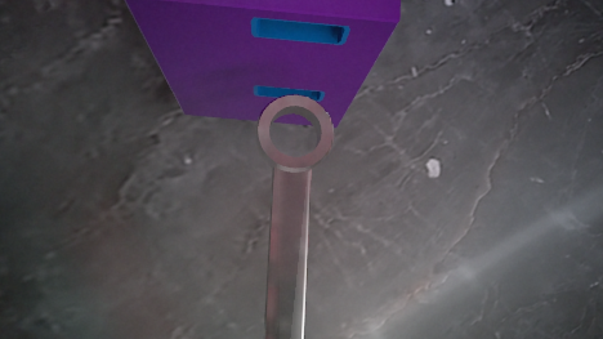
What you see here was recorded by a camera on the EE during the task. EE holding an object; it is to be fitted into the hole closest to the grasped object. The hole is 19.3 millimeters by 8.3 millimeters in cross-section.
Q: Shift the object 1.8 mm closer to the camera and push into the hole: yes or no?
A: No. Turn the object 3° counterclockwise, as seen from its back end. Then make that move, and guide it straight in.

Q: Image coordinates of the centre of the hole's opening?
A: [299, 31]

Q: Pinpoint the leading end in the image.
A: [295, 97]

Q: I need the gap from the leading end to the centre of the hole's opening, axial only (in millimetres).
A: 14.6 mm

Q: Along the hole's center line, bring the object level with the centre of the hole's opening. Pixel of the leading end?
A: [300, 35]
